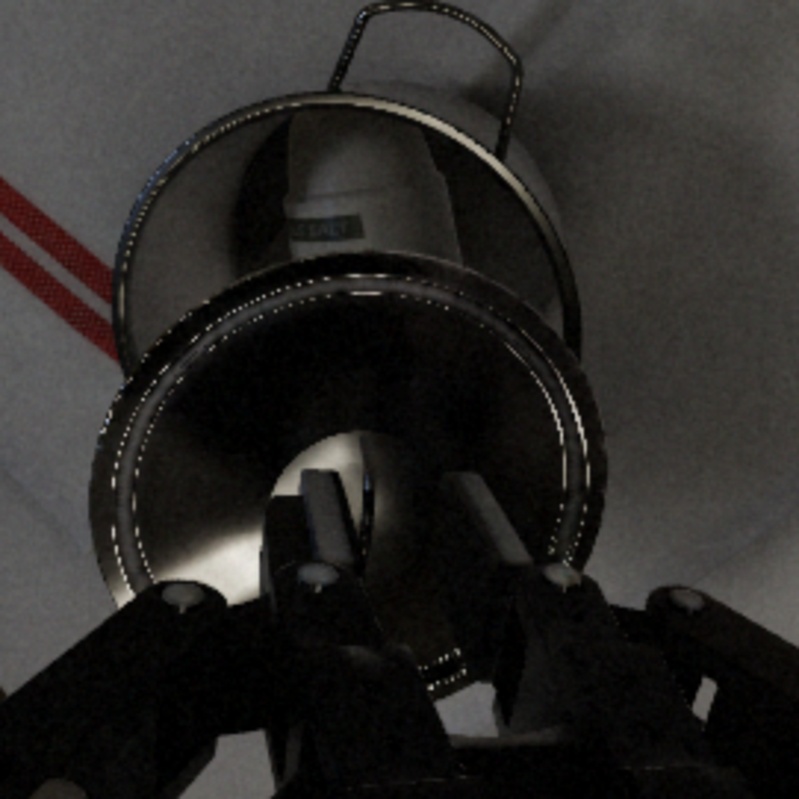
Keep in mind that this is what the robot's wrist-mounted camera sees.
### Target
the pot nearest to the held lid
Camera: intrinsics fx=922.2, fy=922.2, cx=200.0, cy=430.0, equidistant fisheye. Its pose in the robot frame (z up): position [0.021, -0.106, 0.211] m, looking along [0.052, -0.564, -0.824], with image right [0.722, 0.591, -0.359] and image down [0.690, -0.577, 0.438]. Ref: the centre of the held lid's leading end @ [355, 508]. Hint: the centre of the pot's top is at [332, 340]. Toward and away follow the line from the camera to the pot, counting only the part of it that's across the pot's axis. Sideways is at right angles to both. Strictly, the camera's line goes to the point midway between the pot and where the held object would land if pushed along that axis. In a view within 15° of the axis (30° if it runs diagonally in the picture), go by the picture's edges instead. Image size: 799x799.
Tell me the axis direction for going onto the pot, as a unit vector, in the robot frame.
[0.00, 0.00, -1.00]
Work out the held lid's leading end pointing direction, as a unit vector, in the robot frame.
[-0.21, -0.29, -0.93]
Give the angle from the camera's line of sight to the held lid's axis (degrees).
29
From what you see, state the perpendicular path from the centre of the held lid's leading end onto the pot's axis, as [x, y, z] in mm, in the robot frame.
[-24.7, 13.9, 0.0]
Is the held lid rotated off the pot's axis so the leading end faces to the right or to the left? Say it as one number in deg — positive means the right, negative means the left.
-17
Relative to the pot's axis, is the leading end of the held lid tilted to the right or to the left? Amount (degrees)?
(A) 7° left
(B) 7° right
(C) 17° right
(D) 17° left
D
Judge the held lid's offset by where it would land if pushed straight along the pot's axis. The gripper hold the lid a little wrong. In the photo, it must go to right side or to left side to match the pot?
Left side
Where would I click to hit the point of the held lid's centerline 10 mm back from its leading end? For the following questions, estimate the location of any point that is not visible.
[362, 533]
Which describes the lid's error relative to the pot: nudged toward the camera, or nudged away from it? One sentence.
It's nudged away from the camera.
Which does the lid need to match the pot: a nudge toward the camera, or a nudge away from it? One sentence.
It needs a nudge toward the camera.
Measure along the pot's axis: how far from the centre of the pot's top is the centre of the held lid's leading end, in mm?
16.5 mm
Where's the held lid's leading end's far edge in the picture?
[270, 680]
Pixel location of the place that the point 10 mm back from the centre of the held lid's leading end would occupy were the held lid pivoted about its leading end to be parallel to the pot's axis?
[342, 536]
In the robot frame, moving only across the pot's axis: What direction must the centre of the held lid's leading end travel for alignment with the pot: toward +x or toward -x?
-x
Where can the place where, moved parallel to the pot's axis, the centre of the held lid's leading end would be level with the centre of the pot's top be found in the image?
[372, 467]
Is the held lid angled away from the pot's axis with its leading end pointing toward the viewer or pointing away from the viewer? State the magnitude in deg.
12° away
